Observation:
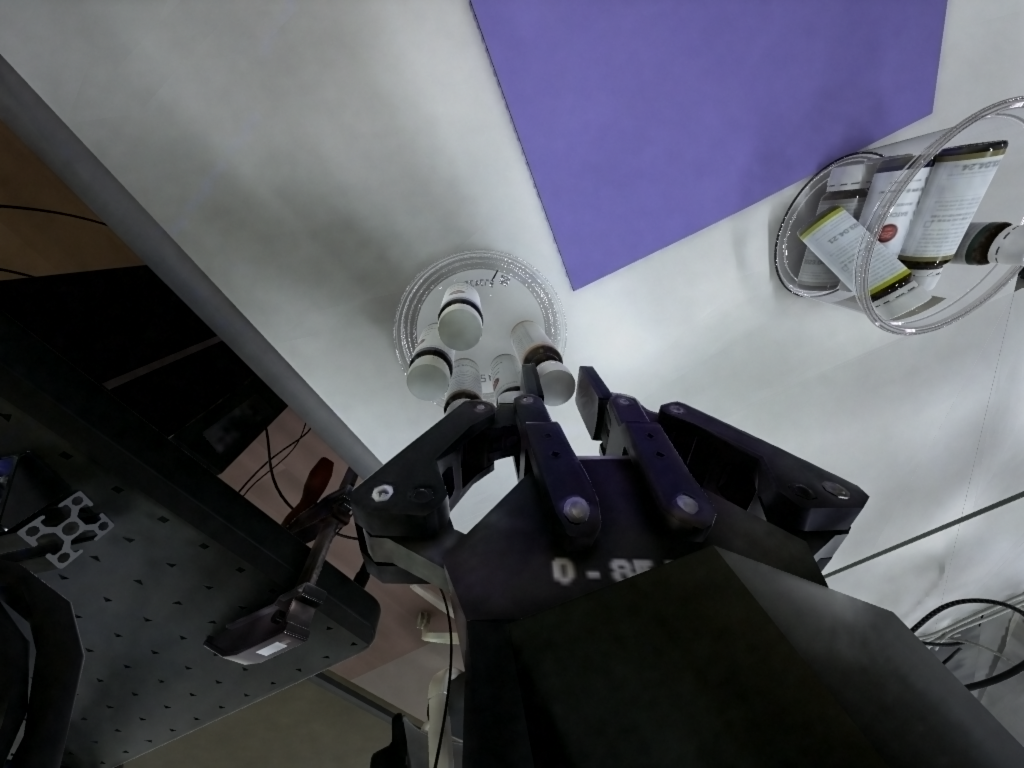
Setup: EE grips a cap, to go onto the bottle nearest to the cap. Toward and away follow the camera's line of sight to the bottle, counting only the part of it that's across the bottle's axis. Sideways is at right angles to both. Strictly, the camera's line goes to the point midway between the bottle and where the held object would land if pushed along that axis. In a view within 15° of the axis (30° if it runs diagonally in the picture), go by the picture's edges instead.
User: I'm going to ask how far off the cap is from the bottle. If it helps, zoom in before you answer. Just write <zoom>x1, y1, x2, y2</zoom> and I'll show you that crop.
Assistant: <zoom>500, 320, 600, 420</zoom>
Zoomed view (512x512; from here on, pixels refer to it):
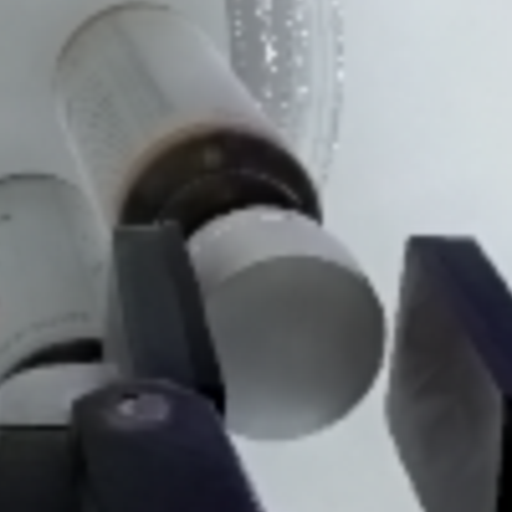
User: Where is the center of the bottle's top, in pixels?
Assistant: (238, 266)
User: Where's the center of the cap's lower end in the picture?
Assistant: (255, 296)
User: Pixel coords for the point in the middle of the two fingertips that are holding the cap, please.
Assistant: (276, 315)
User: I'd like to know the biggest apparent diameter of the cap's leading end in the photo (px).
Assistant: 194 px
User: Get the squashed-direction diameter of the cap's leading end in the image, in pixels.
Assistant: 170 px
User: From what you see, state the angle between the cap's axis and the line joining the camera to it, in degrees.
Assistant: 28°
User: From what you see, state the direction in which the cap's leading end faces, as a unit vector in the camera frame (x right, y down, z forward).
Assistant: [-0.12, -0.43, 0.90]
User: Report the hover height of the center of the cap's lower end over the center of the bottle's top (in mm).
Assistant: 3.7 mm
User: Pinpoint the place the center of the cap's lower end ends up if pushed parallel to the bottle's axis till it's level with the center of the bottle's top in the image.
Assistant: (247, 282)
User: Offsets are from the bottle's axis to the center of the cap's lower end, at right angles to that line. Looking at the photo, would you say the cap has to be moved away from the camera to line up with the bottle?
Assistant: No
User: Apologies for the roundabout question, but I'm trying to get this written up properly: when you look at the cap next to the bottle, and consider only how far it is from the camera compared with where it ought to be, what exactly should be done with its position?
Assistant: Move it closer to the camera
